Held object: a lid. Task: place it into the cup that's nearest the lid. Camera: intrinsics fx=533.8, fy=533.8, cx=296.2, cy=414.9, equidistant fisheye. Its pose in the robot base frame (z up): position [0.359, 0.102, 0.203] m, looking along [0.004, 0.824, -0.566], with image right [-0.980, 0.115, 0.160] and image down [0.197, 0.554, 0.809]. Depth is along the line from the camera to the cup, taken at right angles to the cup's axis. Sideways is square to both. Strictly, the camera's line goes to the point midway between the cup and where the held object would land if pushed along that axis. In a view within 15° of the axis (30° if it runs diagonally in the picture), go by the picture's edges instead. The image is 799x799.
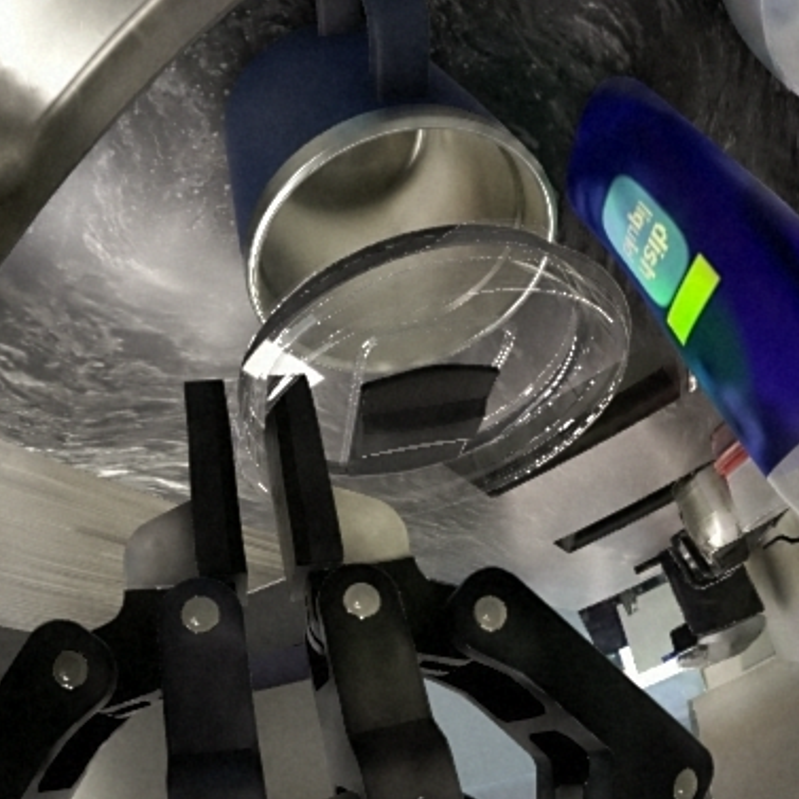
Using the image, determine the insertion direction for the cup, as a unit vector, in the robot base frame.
[0.00, 0.00, -1.00]

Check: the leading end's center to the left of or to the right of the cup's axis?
Left

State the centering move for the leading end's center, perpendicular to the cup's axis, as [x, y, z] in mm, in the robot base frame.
[-8.9, 2.4, 0.0]

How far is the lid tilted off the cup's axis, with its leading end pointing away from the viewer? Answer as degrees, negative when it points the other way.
-1

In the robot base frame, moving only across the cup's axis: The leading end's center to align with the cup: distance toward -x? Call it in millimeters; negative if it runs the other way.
8.9

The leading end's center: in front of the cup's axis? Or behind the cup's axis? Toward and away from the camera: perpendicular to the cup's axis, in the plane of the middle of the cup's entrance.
In front

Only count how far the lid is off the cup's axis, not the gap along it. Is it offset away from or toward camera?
Toward

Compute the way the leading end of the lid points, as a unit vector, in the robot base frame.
[0.01, -0.02, -1.00]

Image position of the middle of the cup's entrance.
[412, 269]

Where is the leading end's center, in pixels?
[419, 363]

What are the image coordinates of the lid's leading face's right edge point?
[579, 297]

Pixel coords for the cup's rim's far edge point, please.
[446, 354]

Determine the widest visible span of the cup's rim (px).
303 px

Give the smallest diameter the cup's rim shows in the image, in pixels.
225 px

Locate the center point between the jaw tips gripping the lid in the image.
[245, 408]

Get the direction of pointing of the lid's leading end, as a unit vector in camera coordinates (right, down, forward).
[-0.17, -0.82, 0.55]

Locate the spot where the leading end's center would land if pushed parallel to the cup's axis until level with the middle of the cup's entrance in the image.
[380, 267]
